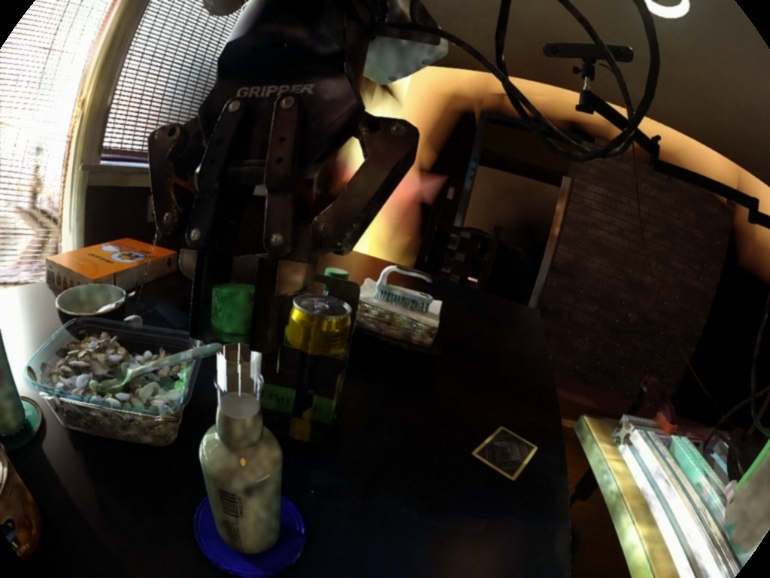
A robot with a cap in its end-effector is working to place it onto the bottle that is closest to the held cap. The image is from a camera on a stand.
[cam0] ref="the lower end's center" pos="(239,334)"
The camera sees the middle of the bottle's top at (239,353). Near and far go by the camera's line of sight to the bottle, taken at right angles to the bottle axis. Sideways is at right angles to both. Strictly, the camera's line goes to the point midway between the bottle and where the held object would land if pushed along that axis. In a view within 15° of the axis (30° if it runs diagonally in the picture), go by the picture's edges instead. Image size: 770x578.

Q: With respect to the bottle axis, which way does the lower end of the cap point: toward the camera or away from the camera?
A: Toward

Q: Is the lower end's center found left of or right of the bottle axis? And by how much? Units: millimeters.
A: 0.4 mm left

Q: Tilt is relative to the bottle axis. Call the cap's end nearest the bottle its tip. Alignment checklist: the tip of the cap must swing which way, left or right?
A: left
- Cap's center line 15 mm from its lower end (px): (240,301)
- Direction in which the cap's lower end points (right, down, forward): [-0.12, 0.99, 0.11]
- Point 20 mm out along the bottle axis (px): (241,312)
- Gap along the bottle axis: 9.1 mm
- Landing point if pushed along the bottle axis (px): (238,352)
